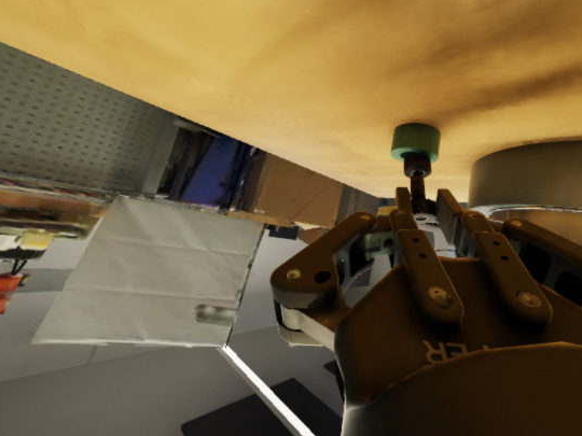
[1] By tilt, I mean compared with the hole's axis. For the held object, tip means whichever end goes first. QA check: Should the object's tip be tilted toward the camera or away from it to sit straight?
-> The tip should be tilted 16.4° toward the camera.
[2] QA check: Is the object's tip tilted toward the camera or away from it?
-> The tip is tilted 16.4° away from the camera.
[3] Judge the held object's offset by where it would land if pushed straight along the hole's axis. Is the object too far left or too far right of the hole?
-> right
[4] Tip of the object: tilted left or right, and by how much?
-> Left by 9.8°
